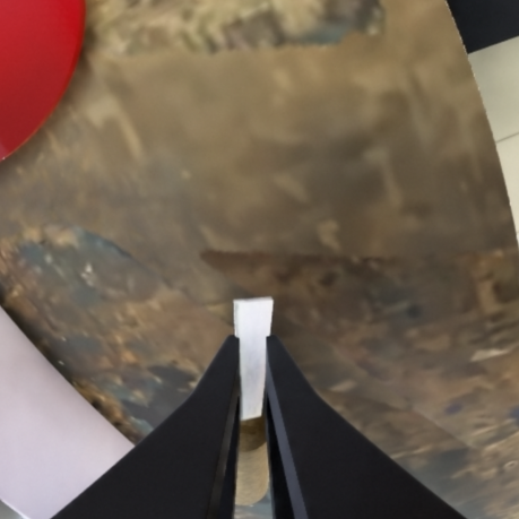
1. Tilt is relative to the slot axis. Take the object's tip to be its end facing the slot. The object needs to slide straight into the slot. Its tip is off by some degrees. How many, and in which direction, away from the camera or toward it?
12 degrees, toward the camera.
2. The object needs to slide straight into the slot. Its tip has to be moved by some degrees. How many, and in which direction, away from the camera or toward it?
12 degrees, away from the camera.
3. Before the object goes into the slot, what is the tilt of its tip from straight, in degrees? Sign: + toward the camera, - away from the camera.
+12°
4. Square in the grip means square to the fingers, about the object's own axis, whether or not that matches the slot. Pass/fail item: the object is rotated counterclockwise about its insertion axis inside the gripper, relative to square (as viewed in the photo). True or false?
True
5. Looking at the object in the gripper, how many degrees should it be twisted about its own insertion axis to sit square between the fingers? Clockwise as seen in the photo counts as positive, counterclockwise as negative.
8°
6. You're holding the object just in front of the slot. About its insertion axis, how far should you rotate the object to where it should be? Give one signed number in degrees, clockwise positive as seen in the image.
+17°
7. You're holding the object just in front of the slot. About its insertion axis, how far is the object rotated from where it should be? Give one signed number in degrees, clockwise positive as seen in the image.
-17°
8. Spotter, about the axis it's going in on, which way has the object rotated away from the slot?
Counterclockwise
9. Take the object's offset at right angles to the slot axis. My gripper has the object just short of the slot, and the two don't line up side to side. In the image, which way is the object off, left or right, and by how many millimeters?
Right, 2.3 mm
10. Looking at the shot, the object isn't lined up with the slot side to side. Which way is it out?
Right
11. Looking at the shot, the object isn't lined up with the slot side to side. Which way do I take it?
Left
